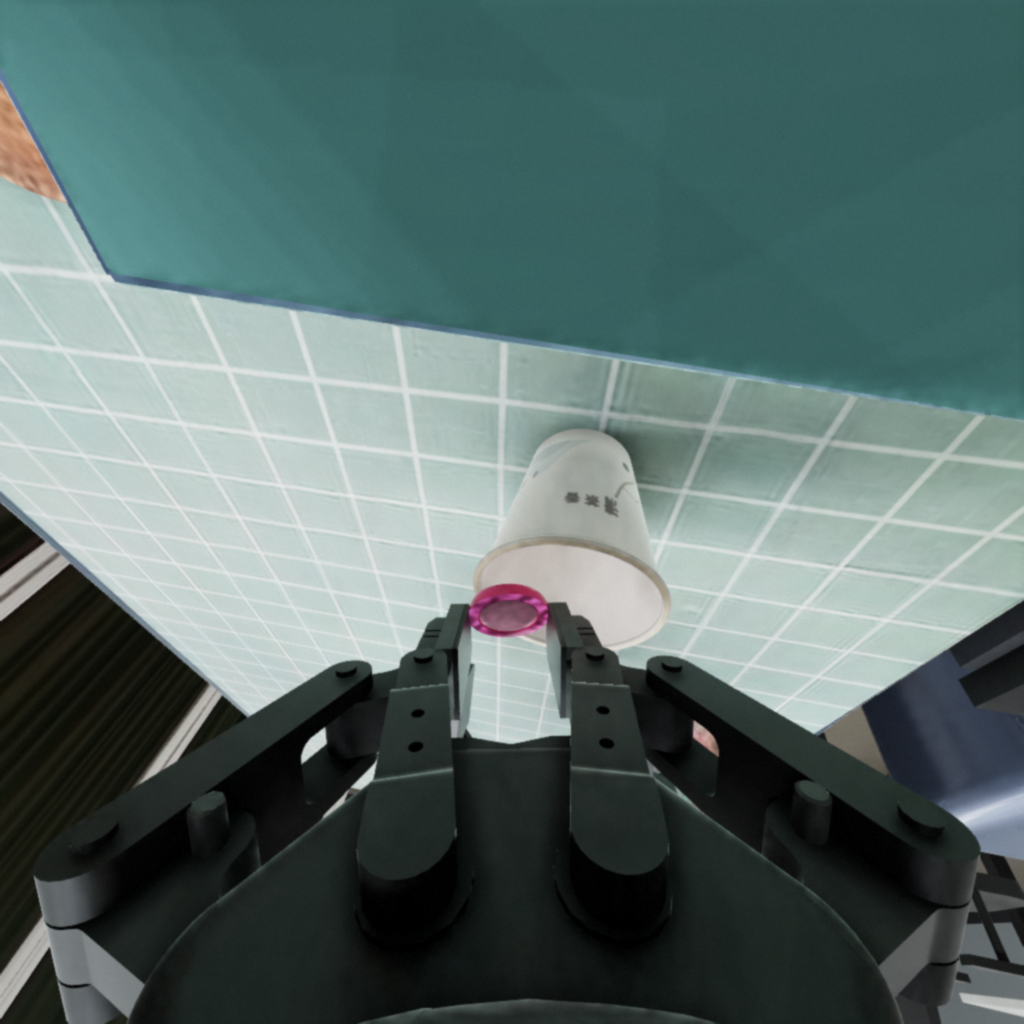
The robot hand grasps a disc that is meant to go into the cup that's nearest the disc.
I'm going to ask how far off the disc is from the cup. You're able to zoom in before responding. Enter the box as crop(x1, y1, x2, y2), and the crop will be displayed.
crop(280, 390, 720, 830)
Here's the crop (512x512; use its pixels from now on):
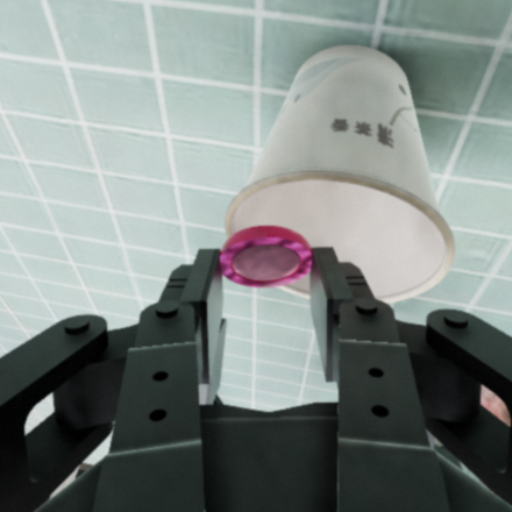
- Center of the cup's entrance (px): (335, 248)
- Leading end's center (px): (265, 247)
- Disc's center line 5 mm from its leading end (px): (266, 261)
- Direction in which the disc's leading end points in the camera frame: [-0.02, -0.70, 0.71]
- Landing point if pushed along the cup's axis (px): (269, 233)
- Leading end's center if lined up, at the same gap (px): (333, 263)
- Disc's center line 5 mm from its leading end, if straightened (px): (263, 261)
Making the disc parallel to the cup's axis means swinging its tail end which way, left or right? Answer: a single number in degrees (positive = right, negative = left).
-11
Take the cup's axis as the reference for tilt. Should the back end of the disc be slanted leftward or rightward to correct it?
It should be slanted leftward.
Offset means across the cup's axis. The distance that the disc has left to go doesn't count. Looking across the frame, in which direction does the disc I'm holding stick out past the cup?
To the left.
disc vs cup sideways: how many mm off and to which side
21.9 mm, left
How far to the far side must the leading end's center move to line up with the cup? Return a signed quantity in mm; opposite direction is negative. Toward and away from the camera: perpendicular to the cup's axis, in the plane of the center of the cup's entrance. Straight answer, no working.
1.9
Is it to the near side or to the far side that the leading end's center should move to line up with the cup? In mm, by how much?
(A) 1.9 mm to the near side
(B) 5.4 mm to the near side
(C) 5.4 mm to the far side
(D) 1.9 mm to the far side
D
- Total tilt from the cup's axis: 11 degrees
